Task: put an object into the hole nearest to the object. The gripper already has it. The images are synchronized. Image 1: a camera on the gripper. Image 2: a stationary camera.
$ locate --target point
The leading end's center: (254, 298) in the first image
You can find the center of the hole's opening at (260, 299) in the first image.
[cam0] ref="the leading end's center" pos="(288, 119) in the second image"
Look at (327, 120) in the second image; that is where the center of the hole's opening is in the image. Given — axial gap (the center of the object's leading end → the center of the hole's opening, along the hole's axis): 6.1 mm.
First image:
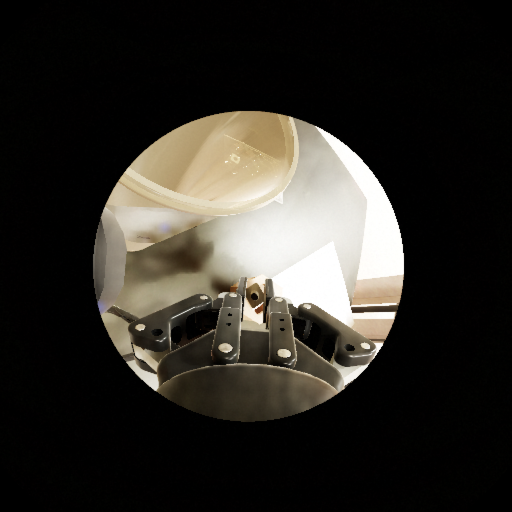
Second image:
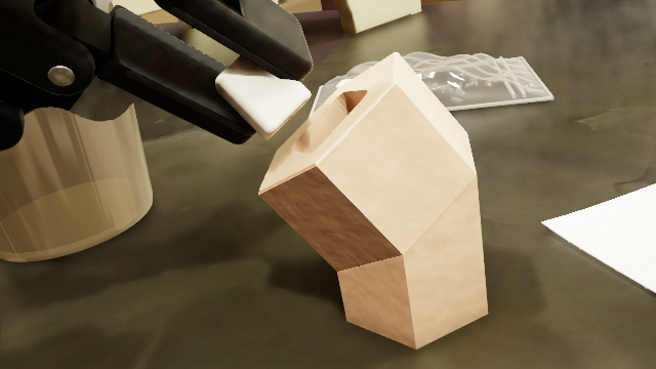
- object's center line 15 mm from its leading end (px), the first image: (254, 295)
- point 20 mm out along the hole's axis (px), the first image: (264, 299)
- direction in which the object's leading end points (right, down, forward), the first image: [-0.04, 0.33, 0.94]
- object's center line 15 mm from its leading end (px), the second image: (243, 72)
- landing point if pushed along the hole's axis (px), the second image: (306, 137)
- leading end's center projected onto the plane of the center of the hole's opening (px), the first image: (253, 298)
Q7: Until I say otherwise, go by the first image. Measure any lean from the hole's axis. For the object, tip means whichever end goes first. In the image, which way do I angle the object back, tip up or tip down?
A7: Tip up
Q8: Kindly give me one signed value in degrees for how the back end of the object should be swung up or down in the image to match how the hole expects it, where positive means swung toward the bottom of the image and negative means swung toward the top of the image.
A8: +9.3°
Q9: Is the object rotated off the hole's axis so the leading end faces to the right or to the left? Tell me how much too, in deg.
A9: right, 3.8°
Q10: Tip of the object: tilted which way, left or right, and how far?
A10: 3.8° to the right
